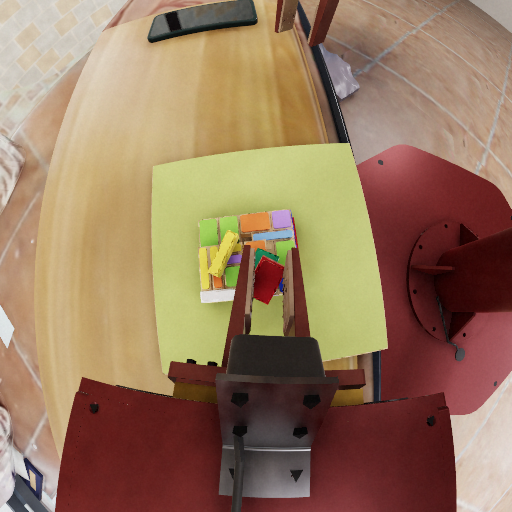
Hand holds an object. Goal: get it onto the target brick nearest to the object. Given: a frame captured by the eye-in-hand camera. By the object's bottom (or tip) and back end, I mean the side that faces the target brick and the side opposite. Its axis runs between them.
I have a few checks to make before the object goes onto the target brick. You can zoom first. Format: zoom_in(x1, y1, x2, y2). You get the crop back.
zoom_in(210, 220, 320, 330)
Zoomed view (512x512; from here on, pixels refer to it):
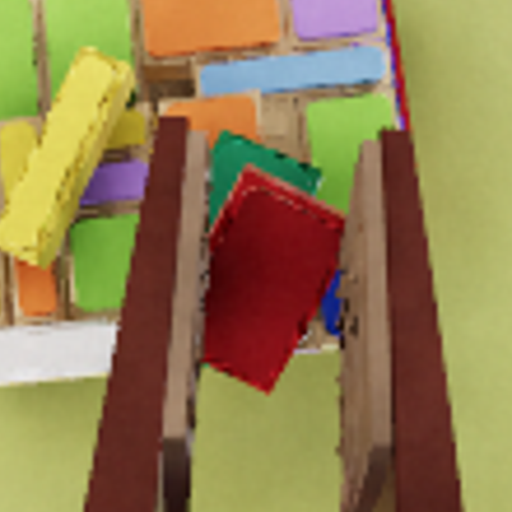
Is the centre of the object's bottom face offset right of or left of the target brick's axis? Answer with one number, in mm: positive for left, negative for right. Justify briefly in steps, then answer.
Bottom at (258, 270), target brick at (227, 249)
Gap along the axis ≈ 9.8 mm
Pushed straight on, it lands at (258, 276)
Its miss has a component of 31.5 px right
Scale that way ≈ 7.23 px/mm
Offset = 31.5 / 7.23 = 4.4 mm
=> -4.4
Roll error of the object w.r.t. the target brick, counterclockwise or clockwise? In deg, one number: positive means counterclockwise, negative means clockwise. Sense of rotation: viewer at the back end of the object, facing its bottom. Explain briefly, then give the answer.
Across its bottom, its midline runs from (204, 242) to (311, 297)
Matched to the target brick, that would run from (202, 246) to (313, 294)
So it's rolled about 4° clockwise
=> -4
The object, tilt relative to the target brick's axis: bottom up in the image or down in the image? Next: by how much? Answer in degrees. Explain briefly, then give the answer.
Bottom at (258, 270)
10 mm back along its center line: (258, 284)
If it were straight, that would be at (257, 262)
The difference has a component of 21.6 px down in the image
At about 8.13 px/mm, that's 21.6 / 8.13 = 2.7 mm
Its back end leans asin(2.7 / 10) = 16° that way, so its bottom points up in the image
=> up, 16°
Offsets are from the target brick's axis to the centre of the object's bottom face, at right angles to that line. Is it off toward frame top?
No
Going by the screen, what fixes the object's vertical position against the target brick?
Bring it higher
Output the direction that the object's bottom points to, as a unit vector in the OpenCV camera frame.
[0.03, -0.09, 1.00]
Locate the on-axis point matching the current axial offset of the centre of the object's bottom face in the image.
(224, 241)
